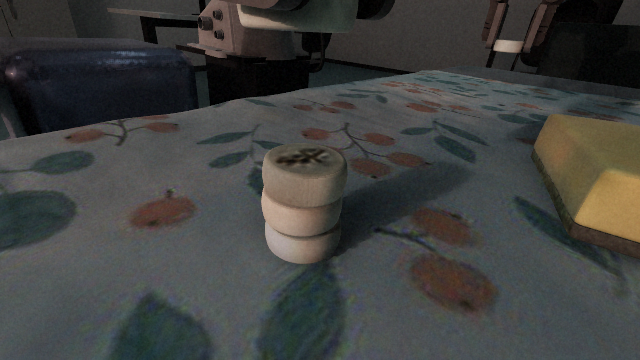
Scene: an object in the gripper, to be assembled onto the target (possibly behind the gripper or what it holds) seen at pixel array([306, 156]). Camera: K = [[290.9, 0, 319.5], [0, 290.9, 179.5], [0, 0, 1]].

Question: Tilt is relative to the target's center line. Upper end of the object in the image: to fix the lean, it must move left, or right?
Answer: right
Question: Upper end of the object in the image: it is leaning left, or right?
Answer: left
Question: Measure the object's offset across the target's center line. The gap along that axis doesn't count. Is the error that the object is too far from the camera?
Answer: No
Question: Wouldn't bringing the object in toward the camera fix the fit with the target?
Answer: No
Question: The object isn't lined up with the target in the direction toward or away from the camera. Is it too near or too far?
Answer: Too near
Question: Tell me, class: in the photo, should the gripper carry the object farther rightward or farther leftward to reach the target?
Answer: It should carry it farther rightward.
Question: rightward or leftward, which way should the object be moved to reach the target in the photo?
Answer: rightward
